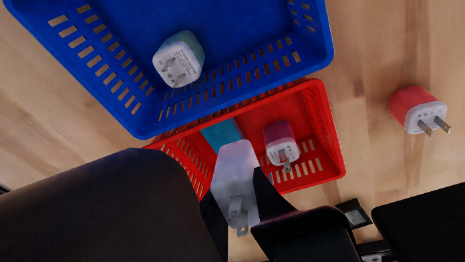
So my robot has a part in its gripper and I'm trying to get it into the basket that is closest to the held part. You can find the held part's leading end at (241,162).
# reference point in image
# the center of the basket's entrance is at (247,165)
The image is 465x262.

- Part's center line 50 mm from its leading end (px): (239,209)
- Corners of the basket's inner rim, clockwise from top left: (141,153), (317,83), (342,175), (205,214)
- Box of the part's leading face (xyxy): [217, 136, 264, 186]
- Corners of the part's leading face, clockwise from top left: (217,146), (248,136), (264,177), (235,186)
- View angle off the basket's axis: 47°
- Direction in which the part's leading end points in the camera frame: [0.04, -0.44, 0.90]
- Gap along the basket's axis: 12.6 mm
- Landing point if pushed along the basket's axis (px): (241,151)
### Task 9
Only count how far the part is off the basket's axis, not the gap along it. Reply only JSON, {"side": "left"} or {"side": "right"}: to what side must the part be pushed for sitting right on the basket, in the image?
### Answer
{"side": "right"}
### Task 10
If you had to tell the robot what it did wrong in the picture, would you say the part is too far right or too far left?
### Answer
I'd say it's too far left.
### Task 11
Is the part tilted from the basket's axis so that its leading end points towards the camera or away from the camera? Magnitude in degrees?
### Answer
Away, 14°
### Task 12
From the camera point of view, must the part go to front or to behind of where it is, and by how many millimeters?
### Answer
To behind, 16.4 mm
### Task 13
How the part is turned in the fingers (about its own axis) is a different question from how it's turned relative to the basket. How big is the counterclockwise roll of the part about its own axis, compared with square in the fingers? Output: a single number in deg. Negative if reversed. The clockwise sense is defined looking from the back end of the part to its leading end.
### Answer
-5
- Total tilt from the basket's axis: 14°
